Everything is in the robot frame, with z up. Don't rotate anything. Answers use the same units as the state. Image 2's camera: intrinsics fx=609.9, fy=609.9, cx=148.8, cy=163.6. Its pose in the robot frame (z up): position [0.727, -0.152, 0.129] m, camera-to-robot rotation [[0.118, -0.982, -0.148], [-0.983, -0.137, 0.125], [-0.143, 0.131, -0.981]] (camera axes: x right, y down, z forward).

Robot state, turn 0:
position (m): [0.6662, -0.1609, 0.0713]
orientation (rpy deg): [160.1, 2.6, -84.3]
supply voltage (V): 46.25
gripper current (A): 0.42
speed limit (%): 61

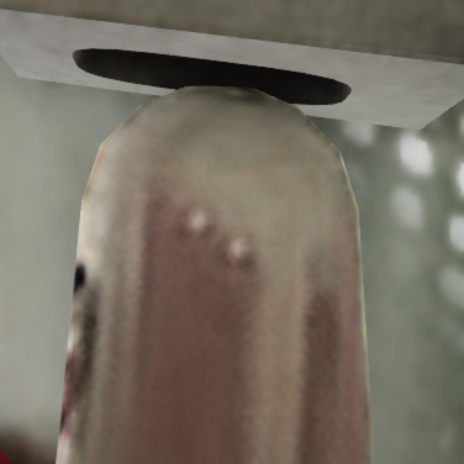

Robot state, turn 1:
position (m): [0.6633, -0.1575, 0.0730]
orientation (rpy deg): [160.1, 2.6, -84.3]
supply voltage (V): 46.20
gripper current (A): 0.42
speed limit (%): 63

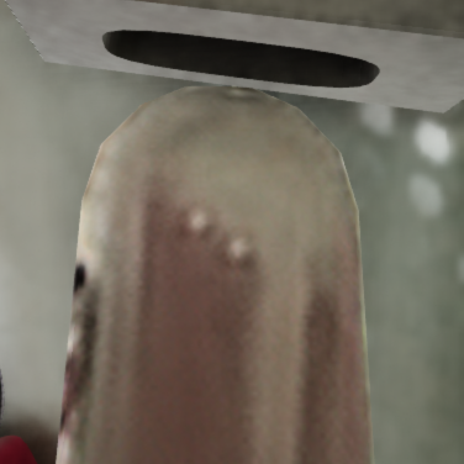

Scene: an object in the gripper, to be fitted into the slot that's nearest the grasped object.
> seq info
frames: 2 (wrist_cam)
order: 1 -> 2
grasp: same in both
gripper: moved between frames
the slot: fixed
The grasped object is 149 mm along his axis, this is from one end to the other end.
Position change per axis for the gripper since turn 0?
[-0.0029, 0.0034, 0.0017]
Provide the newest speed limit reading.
63%
